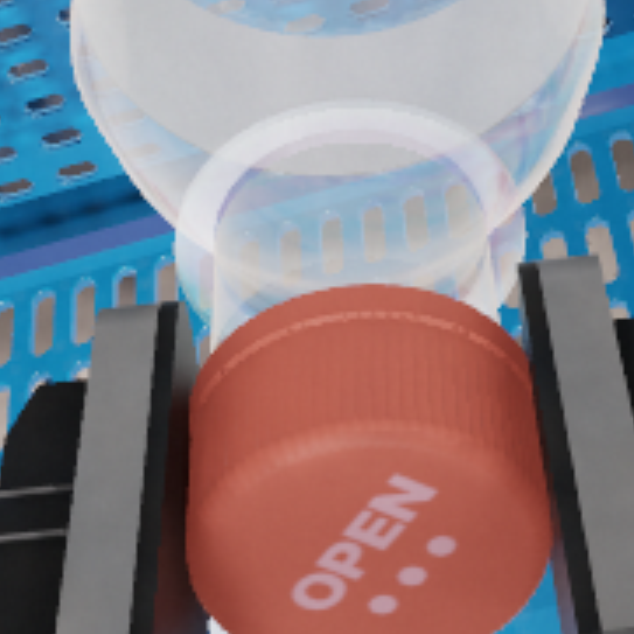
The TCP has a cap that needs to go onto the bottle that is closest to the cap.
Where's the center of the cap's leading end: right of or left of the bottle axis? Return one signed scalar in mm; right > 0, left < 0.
0.4

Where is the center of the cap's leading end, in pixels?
(364, 412)

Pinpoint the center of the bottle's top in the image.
(351, 249)

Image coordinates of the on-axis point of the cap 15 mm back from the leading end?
(371, 564)

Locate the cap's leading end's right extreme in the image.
(539, 400)

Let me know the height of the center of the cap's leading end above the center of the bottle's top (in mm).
19.5 mm

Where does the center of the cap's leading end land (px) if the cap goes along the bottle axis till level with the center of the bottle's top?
(355, 250)

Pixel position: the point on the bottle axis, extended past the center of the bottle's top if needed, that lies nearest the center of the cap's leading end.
(360, 411)
